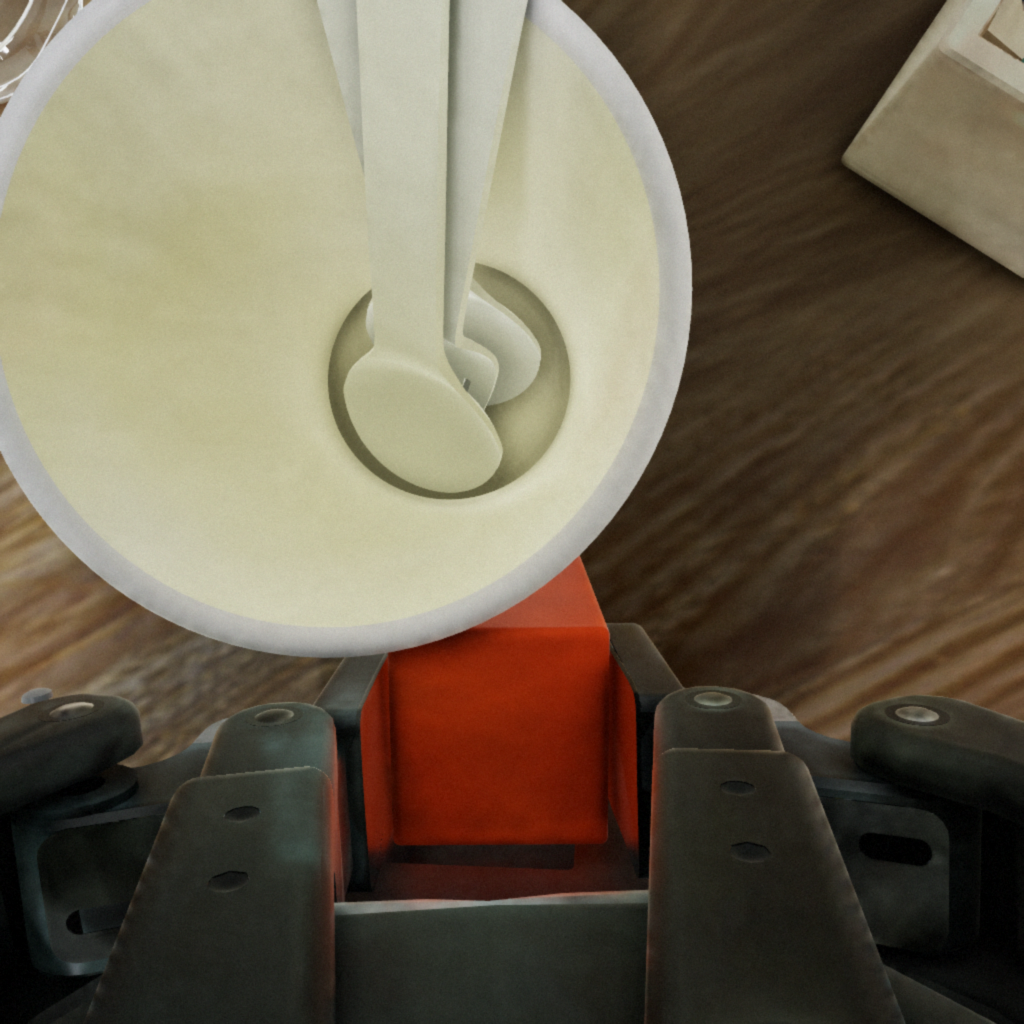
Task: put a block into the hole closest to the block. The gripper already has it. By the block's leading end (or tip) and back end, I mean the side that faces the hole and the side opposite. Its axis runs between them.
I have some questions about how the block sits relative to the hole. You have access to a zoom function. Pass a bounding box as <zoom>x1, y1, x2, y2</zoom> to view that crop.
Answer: <zoom>290, 510, 730, 950</zoom>
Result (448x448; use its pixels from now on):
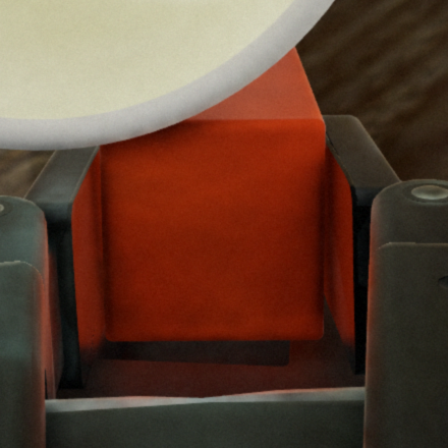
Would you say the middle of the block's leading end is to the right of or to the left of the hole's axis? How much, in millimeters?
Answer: 2.6 mm right
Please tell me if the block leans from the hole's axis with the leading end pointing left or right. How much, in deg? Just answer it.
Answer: 0 deg
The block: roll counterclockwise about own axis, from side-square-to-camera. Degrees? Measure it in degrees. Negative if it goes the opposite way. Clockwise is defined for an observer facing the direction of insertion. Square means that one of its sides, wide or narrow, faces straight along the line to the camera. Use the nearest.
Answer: -1
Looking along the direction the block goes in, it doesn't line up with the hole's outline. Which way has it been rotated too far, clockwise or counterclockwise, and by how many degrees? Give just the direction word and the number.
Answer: counterclockwise 5
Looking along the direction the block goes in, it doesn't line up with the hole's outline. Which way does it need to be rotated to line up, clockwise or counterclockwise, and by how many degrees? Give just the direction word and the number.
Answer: clockwise 5
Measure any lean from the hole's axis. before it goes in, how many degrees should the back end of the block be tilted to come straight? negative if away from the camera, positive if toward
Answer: -5°
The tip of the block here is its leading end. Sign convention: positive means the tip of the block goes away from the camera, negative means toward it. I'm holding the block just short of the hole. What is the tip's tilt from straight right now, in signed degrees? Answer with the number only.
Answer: 5
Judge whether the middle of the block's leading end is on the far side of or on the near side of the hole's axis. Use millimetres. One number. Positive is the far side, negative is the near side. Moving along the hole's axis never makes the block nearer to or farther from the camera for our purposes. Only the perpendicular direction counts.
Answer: -2.2
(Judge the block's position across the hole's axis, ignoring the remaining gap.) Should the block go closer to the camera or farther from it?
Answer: Farther
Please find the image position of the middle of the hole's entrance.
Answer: (200, 278)
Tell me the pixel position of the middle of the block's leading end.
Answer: (216, 250)
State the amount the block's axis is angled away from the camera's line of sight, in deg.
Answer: 67
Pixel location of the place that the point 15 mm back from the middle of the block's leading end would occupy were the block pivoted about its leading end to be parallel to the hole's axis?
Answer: (216, 158)
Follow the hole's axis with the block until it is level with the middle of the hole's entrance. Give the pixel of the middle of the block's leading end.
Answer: (216, 283)
